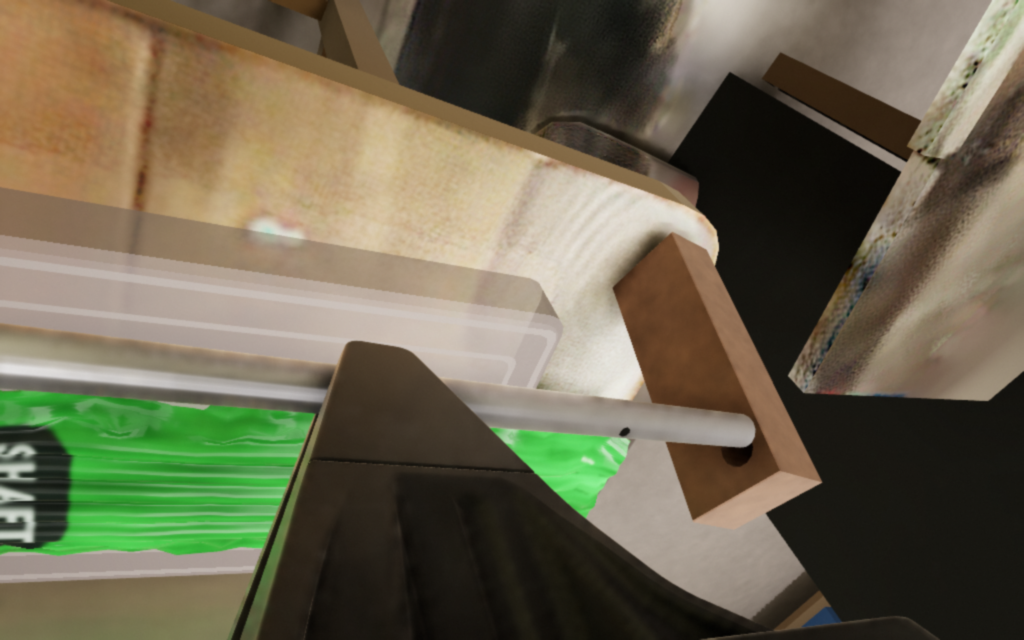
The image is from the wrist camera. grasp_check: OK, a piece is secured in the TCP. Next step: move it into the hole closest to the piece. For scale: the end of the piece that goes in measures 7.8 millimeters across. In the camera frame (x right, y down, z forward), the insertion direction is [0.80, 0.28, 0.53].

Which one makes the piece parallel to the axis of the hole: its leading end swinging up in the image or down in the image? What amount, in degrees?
Down, 7 degrees
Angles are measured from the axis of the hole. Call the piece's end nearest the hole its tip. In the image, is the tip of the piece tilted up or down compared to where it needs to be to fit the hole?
up
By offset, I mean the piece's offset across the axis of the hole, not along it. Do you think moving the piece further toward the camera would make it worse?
Yes
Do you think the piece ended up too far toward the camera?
Yes
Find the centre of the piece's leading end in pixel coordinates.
(743, 431)
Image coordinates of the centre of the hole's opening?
(736, 448)
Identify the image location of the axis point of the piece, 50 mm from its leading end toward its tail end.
(579, 414)
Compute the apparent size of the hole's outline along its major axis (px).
37 px
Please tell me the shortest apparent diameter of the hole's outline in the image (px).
31 px
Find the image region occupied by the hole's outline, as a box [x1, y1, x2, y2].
[721, 430, 752, 466]
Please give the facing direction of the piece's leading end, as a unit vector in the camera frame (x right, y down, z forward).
[0.83, 0.16, 0.54]
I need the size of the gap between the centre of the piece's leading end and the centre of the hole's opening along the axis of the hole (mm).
7 mm
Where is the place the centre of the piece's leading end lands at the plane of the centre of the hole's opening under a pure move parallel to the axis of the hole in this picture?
(762, 436)
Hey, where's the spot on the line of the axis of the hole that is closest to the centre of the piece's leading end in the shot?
(718, 442)
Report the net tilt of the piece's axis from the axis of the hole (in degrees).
7 degrees
